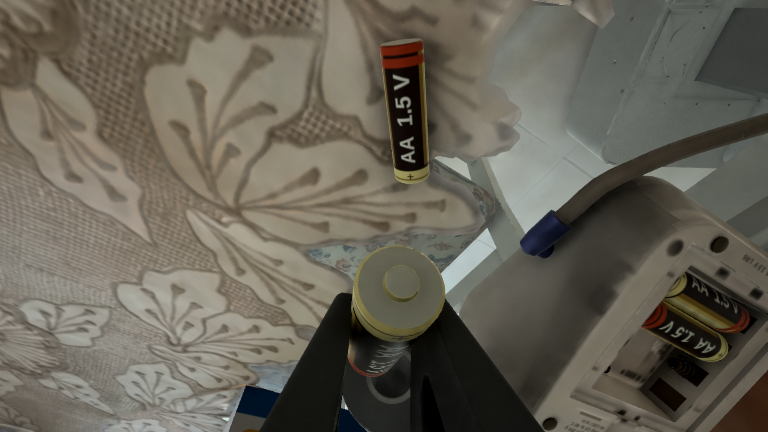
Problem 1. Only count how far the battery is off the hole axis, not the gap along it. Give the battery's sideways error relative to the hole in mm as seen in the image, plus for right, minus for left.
-5 mm
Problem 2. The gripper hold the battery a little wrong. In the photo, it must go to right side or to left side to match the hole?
Right side
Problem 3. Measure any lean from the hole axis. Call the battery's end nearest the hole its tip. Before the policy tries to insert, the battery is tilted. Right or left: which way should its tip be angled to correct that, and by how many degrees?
Right, 8.7 degrees
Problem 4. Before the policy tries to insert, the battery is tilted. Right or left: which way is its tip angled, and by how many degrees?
Left, 8.7 degrees
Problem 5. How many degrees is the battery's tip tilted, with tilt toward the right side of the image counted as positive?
-8.7°
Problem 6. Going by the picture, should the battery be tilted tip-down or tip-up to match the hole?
tip-down
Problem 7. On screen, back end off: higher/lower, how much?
Lower, 4.1°
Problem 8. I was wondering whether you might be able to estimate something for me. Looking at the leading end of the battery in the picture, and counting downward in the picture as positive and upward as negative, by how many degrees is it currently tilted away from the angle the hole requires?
-4.1°
